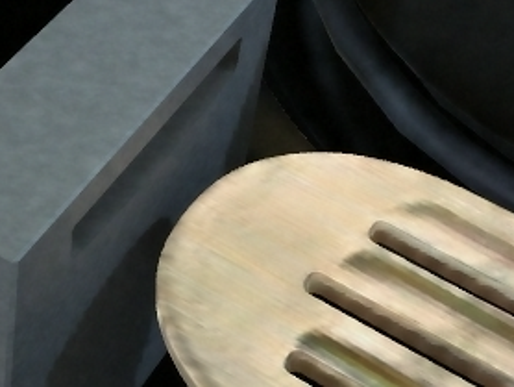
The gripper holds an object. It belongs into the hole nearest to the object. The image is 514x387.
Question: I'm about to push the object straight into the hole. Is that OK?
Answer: No. Shift the object 8 mm toward the top of the picture and 8 mm to the near side. Then push it straight in.
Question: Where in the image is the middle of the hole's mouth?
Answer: [160, 146]
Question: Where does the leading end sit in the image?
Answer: [183, 220]
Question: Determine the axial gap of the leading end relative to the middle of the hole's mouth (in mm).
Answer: 6 mm
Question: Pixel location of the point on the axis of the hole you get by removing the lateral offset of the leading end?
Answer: [196, 165]
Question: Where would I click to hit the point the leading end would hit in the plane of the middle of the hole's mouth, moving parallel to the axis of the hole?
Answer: [149, 202]
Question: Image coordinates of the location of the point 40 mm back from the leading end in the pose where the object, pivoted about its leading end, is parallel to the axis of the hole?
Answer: [424, 346]
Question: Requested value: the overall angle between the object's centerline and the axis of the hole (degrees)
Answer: 0.6 degrees
